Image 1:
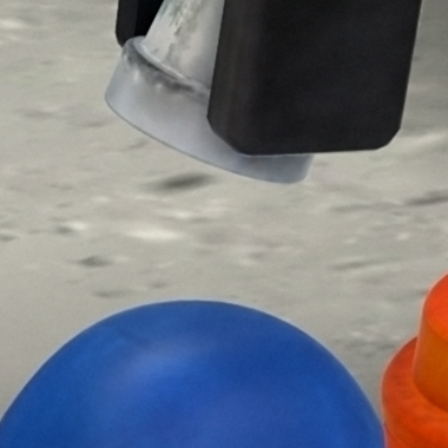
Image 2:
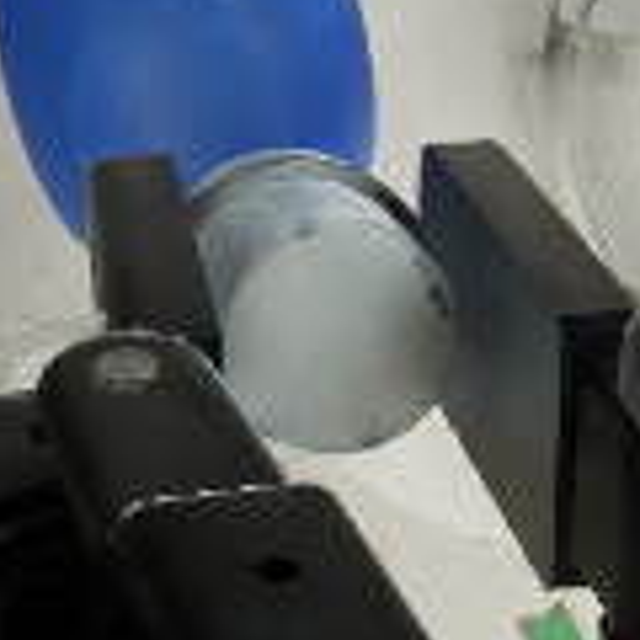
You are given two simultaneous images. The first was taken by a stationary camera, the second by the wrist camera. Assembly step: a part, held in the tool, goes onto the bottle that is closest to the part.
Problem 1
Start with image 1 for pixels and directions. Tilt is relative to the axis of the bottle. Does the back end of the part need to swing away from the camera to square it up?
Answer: No

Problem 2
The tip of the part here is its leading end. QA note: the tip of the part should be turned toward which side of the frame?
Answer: Right

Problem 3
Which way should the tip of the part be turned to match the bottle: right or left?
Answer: Right

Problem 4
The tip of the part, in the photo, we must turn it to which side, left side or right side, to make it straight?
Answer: right

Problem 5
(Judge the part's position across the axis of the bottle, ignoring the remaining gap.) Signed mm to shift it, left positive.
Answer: 1.6 mm

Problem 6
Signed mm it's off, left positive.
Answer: -1.6 mm

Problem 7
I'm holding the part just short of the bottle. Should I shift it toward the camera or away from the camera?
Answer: I should shift it away from the camera.

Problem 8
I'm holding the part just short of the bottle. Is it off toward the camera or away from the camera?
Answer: It's off toward the camera.

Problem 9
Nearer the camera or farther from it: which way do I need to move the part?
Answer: Farther from it.
